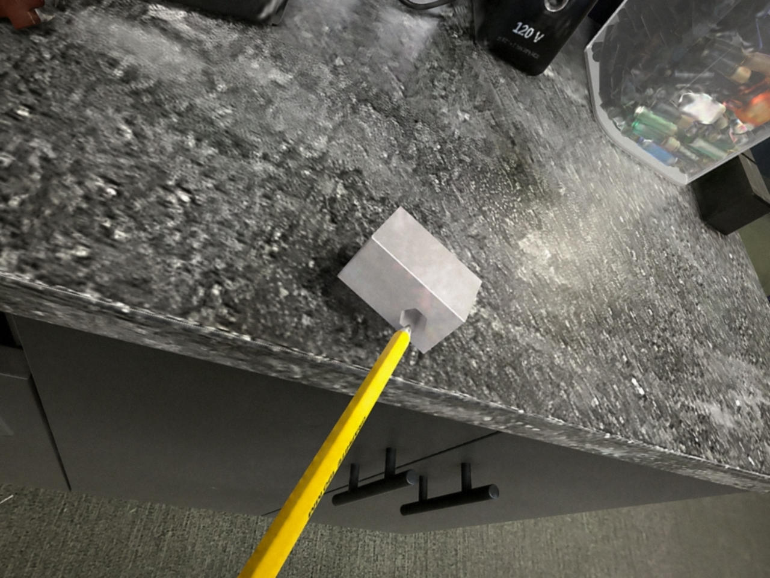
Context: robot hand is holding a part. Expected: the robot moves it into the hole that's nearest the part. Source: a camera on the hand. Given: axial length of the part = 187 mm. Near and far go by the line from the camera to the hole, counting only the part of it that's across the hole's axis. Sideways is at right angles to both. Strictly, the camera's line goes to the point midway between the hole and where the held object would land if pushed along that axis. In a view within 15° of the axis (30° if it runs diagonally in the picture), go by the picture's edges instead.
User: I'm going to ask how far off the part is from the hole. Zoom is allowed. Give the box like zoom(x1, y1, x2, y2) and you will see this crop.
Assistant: zoom(360, 270, 460, 370)
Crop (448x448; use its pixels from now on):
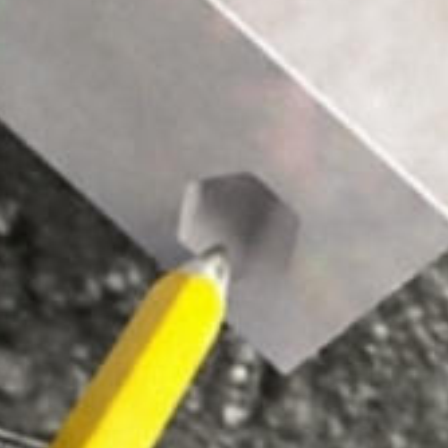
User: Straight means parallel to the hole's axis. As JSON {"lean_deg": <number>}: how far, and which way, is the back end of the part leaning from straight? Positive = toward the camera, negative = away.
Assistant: {"lean_deg": 5}
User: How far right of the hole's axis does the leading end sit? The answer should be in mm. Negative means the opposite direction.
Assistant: -0.3
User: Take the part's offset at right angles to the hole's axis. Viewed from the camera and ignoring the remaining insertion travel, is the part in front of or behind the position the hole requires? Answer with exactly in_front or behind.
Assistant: behind
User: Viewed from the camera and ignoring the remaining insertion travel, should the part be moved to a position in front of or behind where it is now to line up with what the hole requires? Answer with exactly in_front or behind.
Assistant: in_front
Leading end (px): (221,250)
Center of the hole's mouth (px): (238,227)
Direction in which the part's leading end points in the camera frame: [0.34, -0.42, 0.84]
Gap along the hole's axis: 2.1 mm
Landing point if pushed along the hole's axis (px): (227,239)
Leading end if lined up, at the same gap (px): (231,239)
